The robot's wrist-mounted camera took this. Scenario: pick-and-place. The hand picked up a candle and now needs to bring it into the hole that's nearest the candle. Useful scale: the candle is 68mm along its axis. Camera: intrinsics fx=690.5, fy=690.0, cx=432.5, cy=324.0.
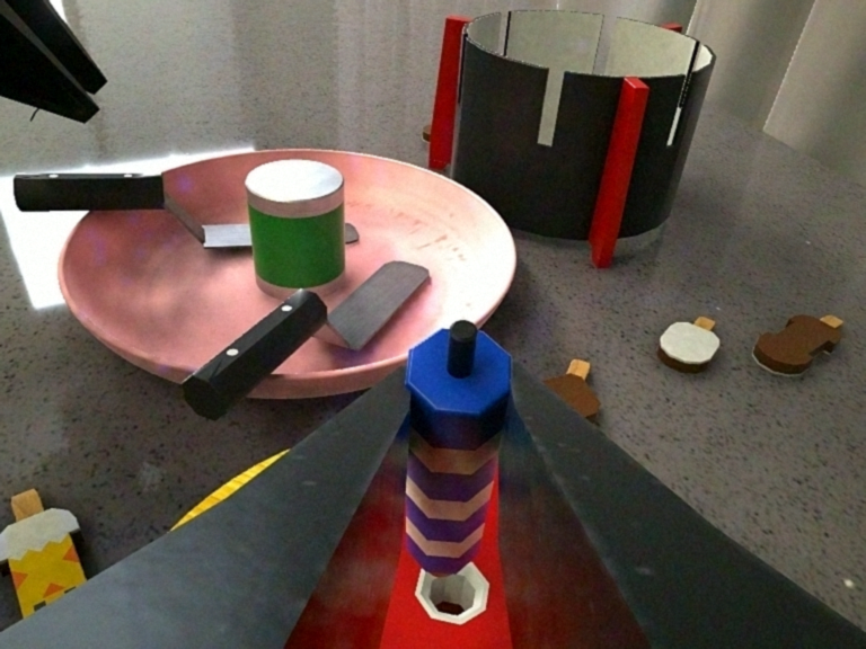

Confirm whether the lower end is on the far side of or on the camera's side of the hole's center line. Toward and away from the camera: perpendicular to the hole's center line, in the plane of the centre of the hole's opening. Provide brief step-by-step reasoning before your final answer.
Lower end at (440, 562), hole at (452, 589)
Gap along the axis ≈ 14.1 mm
Pushed straight in, it lands at (435, 605)
Its miss has a component of 19.0 px towards the camera
Scale that way ≈ 4.63 px/mm
Offset = 19.0 / 4.63 = 4.1 mm
Answer: Camera's side
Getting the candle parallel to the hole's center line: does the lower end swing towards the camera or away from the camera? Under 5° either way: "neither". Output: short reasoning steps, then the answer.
If it were straight, the candle would be seen about 35° from end-on
It's seen about 20° from end-on
Its tail end leans 35 - 20 = 15° towards the camera, so its lower end points away from the camera
Answer: Towards
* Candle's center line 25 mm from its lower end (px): (446, 503)
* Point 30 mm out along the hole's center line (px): (466, 489)
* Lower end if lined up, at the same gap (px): (458, 545)
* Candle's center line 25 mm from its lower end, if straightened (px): (451, 468)
